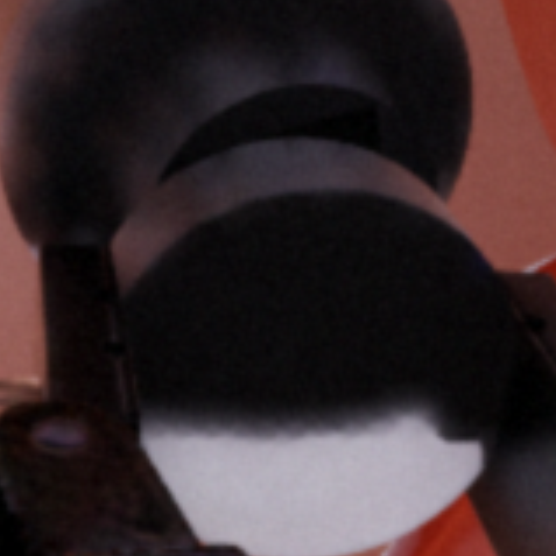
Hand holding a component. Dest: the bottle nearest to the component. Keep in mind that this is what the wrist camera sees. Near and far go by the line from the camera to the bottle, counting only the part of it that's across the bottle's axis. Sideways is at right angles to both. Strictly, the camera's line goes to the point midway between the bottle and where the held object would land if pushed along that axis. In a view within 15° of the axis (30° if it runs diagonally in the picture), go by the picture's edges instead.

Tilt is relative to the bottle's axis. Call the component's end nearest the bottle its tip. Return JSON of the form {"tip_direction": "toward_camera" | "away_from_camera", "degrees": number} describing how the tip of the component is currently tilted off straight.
{"tip_direction": "away_from_camera", "degrees": 7}
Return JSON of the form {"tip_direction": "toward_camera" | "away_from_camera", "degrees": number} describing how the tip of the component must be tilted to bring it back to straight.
{"tip_direction": "toward_camera", "degrees": 7}
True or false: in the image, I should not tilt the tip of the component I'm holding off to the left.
False
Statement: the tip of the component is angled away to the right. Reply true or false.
true
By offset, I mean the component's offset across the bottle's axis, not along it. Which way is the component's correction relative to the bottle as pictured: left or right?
Right
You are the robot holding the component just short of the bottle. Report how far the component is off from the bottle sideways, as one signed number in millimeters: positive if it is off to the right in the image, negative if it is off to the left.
-6.1 mm
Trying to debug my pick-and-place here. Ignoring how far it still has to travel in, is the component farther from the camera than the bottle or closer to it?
Farther
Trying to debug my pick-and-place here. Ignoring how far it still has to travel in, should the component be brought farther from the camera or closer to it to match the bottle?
Closer
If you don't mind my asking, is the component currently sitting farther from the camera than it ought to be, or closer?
farther
